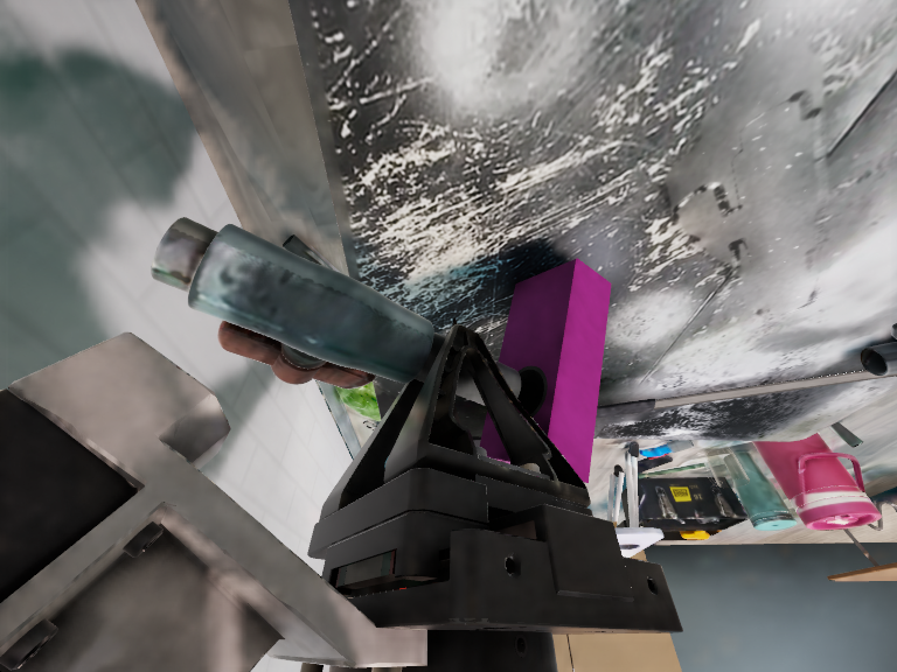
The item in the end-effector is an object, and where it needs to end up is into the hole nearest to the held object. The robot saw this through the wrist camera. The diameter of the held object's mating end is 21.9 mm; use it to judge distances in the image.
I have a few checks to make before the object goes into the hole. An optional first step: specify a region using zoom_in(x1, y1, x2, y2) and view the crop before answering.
zoom_in(340, 250, 600, 510)
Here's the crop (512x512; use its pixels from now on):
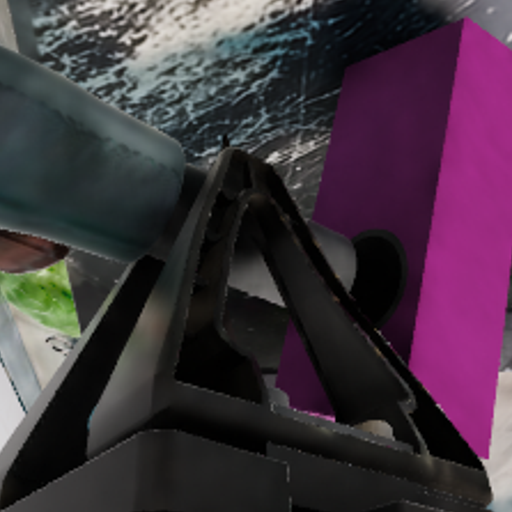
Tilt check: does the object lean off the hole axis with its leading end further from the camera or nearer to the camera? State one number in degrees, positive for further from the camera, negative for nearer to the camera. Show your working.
If it were straight, the object would be seen about 52° from end-on
It's seen about 52° from end-on
Its rear end leans 52 - 52 = 0°
Final answer: 0
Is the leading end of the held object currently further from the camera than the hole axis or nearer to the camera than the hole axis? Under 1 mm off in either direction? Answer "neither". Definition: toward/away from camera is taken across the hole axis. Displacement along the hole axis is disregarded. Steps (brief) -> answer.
Leading end at (326, 275), hole at (363, 282)
Gap along the axis ≈ 9.1 mm
Pushed straight in, it lands at (352, 287)
Its miss has a component of 7.6 px further from the camera
Scale that way ≈ 2.63 px/mm
Offset = 7.6 / 2.63 = 2.9 mm
Final answer: further
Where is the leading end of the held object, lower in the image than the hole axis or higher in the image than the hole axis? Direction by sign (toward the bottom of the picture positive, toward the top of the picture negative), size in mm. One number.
2.2
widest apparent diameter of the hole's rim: 99 px
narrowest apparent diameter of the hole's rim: 67 px
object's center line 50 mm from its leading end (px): (156, 204)
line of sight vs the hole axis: 49°
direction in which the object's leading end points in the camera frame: [0.82, 0.38, 0.43]
